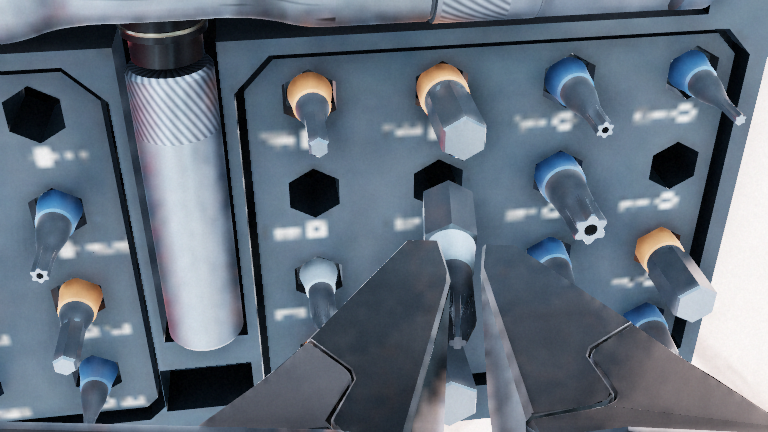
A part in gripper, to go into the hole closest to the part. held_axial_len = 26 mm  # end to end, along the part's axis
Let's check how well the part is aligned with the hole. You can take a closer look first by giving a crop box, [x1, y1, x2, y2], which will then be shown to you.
[270, 40, 620, 390]
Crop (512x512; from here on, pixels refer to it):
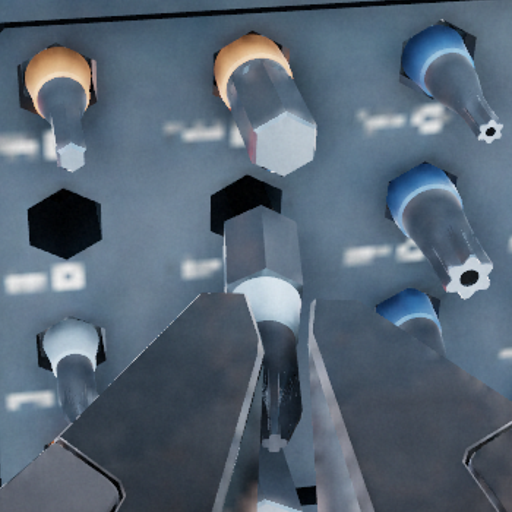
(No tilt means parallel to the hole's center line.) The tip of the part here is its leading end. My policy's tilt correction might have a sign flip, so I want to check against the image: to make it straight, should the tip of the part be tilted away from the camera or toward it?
The tip should be tilted away from the camera.
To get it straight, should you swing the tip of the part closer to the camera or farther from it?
farther
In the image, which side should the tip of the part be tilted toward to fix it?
Left
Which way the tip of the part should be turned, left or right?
It should be turned to the left.
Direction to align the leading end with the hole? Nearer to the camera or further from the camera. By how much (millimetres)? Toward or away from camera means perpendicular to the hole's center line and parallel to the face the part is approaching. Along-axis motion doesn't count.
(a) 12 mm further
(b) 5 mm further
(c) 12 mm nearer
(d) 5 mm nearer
b
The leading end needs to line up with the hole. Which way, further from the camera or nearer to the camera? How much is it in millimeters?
5 mm further
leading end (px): (259, 233)
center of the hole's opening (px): (246, 210)
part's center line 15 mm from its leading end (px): (267, 346)
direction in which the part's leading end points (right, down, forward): [0.01, -0.62, 0.78]
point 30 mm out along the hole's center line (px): (318, 402)
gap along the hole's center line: 11 mm
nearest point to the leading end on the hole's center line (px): (270, 273)
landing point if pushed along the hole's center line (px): (235, 172)
